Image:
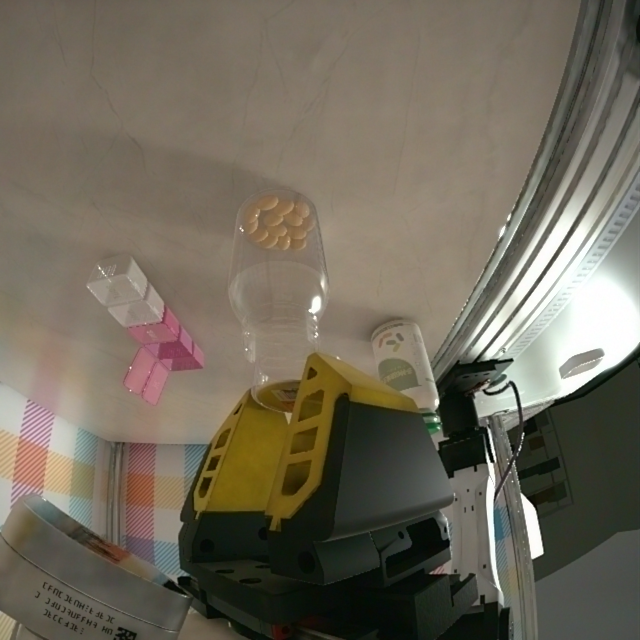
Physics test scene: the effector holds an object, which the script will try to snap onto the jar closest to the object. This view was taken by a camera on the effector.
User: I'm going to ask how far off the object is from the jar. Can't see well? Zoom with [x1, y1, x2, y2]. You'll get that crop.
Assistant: [190, 250, 370, 430]
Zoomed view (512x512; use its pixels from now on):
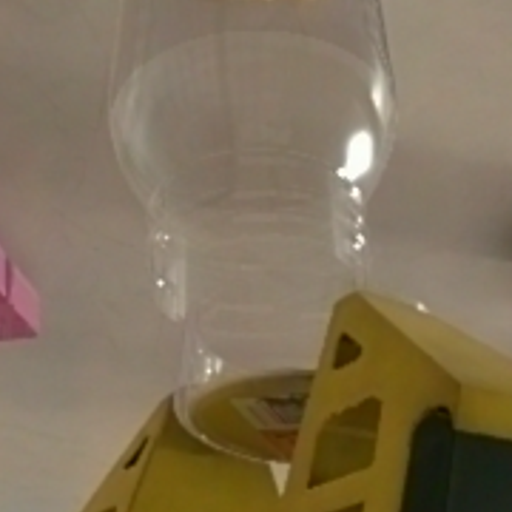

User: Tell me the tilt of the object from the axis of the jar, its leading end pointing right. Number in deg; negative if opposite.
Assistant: +7.3

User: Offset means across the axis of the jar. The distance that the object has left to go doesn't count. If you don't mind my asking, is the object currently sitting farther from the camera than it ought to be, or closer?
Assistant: farther

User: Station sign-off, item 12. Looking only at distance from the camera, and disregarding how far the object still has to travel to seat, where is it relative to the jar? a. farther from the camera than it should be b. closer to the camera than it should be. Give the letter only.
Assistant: a

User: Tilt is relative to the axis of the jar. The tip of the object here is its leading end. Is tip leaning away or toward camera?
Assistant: away

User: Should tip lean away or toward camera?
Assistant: toward

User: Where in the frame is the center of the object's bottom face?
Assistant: (312, 334)

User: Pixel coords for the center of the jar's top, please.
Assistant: (258, 292)

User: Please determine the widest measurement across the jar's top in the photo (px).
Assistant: 219

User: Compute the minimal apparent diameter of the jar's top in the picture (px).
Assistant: 104

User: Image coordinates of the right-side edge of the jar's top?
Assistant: (368, 286)

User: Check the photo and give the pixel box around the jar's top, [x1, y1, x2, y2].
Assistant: [148, 234, 367, 339]

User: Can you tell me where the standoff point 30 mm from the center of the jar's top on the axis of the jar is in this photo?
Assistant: (268, 482)

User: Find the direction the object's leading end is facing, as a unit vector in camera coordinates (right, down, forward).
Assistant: [0.03, -0.80, 0.59]

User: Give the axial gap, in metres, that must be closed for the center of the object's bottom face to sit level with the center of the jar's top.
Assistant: 0.0061 m

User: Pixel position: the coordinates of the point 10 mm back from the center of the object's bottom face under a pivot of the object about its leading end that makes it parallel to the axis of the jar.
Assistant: (316, 395)

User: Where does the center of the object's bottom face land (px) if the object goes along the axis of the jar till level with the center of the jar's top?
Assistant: (309, 299)
